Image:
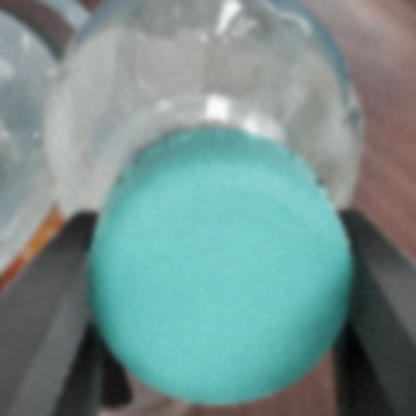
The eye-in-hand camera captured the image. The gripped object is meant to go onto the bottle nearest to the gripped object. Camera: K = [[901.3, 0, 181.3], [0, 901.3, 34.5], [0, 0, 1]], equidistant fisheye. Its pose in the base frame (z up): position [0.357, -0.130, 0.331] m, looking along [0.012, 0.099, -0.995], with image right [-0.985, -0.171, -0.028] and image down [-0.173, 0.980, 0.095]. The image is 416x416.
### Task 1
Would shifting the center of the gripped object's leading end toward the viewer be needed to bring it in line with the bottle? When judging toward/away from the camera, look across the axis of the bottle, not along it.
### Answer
Yes
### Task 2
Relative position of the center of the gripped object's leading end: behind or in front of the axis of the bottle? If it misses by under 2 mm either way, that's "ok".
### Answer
ok
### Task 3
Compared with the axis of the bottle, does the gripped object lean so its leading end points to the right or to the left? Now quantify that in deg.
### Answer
0.8° left
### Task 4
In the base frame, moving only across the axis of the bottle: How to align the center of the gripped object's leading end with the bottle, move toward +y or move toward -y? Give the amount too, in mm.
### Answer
1.1 mm -y
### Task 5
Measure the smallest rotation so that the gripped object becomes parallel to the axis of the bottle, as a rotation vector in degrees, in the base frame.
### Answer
[-1, 1, 0]
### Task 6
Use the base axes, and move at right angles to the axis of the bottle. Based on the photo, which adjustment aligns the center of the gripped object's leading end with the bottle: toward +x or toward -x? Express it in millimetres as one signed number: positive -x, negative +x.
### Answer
-2.6
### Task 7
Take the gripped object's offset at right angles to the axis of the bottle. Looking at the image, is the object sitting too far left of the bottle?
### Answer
No
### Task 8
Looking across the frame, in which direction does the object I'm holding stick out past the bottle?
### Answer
To the right.
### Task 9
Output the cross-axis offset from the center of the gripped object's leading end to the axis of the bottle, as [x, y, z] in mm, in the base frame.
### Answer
[2.6, -1.1, 0.0]
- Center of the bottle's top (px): (200, 203)
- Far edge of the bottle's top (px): (200, 306)
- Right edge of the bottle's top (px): (311, 202)
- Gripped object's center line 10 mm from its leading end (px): (219, 273)
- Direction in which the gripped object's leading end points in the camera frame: [0.01, -0.08, 1.00]
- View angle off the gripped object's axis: 18.2°
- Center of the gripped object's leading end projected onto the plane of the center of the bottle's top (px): (216, 213)
